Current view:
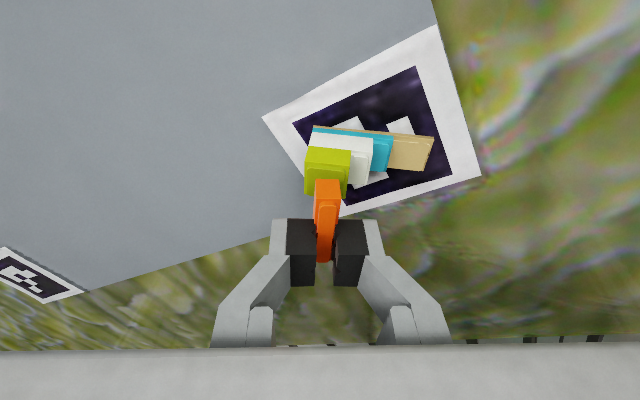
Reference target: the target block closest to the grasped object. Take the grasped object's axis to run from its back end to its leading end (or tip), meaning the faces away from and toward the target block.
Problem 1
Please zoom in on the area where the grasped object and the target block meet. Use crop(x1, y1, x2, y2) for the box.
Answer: crop(270, 120, 380, 230)
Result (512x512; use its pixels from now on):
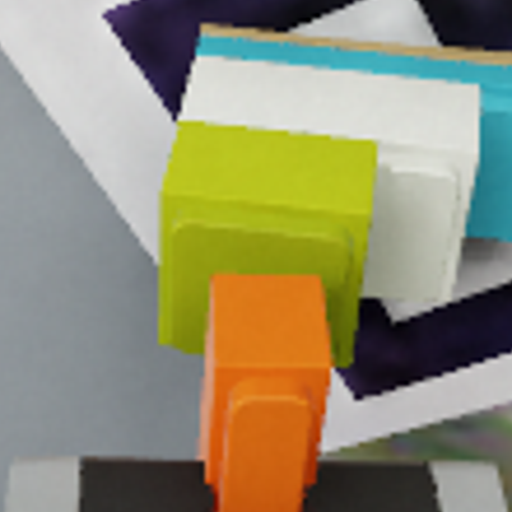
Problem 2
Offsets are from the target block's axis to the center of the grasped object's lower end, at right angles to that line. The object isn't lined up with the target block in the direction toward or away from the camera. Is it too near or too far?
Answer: Too far
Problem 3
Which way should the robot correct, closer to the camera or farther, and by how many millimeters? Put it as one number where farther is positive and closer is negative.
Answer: -8.9 mm
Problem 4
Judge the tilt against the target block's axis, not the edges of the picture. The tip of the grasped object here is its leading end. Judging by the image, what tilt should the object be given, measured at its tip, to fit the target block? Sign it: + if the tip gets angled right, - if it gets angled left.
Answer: 9°
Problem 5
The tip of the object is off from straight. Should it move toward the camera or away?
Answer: toward
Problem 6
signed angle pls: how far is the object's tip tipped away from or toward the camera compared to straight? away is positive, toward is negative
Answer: +2°
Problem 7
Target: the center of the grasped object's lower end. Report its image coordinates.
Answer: (249, 431)
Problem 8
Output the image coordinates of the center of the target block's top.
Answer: (256, 299)
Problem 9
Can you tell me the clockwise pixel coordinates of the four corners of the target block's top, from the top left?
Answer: (168, 217), (356, 238), (338, 376), (165, 355)
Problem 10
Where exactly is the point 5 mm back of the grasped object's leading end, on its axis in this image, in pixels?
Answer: (252, 478)
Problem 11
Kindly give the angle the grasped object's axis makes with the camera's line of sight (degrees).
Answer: 46
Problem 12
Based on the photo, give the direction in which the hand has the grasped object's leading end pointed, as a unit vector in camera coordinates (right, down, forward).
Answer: [-0.04, -0.68, 0.73]
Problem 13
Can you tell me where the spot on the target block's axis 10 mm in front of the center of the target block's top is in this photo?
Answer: (240, 390)
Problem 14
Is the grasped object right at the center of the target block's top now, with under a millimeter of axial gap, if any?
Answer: No
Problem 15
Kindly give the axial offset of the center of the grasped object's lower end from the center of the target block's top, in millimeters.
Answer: 5.4
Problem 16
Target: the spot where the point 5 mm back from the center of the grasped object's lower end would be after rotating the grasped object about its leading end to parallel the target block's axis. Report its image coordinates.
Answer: (241, 478)
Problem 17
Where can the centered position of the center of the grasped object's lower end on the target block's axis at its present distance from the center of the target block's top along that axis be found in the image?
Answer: (248, 347)
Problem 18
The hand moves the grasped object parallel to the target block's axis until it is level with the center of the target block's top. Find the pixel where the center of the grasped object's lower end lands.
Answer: (257, 384)
